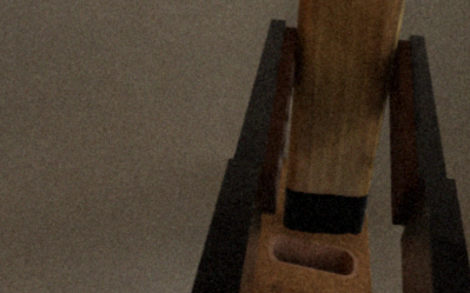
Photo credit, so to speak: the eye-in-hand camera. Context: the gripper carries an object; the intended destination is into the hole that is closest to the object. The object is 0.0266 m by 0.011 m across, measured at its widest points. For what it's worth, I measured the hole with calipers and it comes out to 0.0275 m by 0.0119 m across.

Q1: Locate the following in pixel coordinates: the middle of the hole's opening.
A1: [314, 255]

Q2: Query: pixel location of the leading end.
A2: [322, 223]

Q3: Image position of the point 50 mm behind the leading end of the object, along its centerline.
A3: [338, 102]

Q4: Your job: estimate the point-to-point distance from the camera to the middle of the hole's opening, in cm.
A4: 18.9 cm

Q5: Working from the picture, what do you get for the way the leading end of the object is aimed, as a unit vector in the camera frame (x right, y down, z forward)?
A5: [-0.13, 0.80, 0.59]

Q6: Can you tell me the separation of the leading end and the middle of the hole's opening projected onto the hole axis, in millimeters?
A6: 9 mm

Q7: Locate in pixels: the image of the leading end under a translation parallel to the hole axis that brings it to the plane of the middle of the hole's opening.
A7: [315, 242]

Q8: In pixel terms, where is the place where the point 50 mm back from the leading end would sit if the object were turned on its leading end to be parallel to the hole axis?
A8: [370, 95]

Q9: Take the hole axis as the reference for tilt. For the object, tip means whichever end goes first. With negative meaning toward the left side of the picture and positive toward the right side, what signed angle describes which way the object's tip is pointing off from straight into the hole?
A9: +8.8°

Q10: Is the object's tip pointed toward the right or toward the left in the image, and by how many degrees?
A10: Toward the right, 8.8°

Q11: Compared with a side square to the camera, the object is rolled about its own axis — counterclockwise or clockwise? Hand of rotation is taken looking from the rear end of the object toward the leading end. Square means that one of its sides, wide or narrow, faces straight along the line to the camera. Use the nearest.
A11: Counterclockwise

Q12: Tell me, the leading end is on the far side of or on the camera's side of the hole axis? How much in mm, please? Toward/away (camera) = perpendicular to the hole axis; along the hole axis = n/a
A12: Far side, 6 mm

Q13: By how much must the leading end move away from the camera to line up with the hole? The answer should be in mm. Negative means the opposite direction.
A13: -6

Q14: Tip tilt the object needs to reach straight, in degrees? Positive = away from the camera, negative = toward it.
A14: -10.4°

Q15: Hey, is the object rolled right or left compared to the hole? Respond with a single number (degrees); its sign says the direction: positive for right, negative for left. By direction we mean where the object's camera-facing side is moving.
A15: +1.2

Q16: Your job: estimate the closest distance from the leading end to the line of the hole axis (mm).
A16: 6 mm
